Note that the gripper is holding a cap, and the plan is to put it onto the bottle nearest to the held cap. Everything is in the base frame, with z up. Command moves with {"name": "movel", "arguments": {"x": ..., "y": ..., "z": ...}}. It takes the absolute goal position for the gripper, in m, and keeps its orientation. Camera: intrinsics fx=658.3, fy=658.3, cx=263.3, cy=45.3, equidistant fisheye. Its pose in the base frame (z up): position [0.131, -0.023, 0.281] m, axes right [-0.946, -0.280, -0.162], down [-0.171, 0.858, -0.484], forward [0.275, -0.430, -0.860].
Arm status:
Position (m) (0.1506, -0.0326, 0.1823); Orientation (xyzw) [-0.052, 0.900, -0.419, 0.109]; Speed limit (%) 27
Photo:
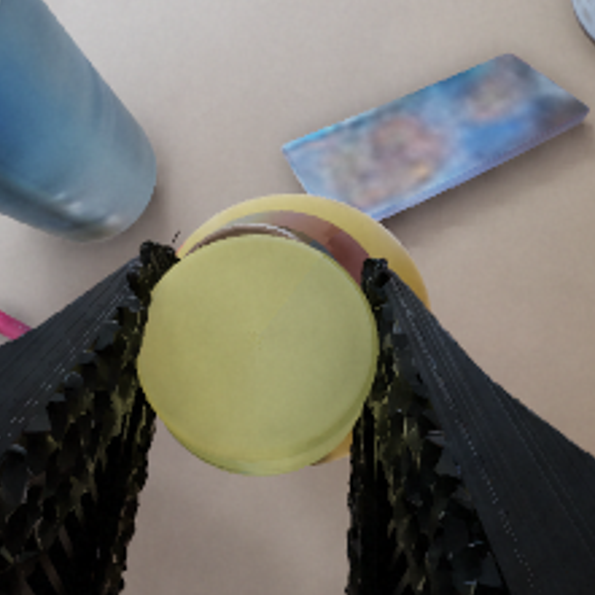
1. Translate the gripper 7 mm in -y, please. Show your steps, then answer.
Now at (0.1506, -0.0326, 0.1823)
Move by (0.0000, -0.0070, 0.0000)
x: 0.1506 + 0.0000 = 0.1506
y: -0.0326 - 0.0070 = -0.0396
z: 0.1823 + 0.0000 = 0.1823
Answer: {"name": "movel", "arguments": {"x": 0.1506, "y": -0.0396, "z": 0.1823}}
